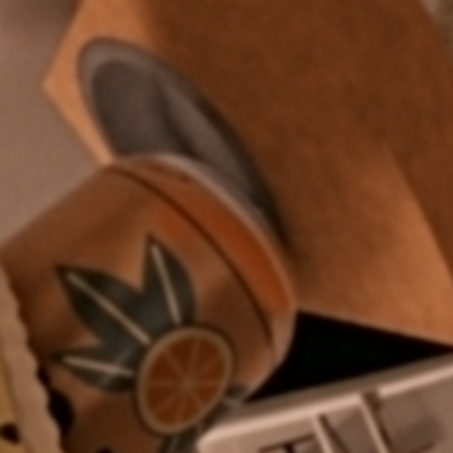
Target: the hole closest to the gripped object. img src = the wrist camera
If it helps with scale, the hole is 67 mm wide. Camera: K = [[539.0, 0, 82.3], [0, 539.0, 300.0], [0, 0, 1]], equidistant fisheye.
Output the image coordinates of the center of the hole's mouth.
[172, 168]
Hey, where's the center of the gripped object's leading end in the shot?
[218, 241]
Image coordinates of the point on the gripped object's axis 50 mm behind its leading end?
[66, 370]
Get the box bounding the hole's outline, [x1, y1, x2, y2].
[91, 60, 265, 267]
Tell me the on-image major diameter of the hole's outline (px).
253 px
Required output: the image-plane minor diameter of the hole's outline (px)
94 px
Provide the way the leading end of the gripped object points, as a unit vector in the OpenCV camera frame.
[0.76, -0.63, 0.17]
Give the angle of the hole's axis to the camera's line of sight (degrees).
69 degrees
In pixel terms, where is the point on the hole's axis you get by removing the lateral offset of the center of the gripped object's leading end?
[158, 179]
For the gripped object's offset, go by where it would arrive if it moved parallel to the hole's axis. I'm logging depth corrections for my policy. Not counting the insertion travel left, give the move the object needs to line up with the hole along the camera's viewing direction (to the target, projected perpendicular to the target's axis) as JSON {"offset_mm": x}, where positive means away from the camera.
{"offset_mm": 5.4}
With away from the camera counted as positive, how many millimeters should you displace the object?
5.4 mm
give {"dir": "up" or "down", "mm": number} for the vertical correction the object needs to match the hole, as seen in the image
{"dir": "up", "mm": 22.3}
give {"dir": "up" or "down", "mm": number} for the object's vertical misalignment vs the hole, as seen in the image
{"dir": "down", "mm": 22.3}
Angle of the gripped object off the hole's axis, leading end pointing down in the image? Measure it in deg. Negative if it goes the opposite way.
0
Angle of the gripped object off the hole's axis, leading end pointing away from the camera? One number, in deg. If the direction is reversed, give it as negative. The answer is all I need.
+5
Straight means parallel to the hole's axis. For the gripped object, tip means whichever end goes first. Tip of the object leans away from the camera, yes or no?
Yes
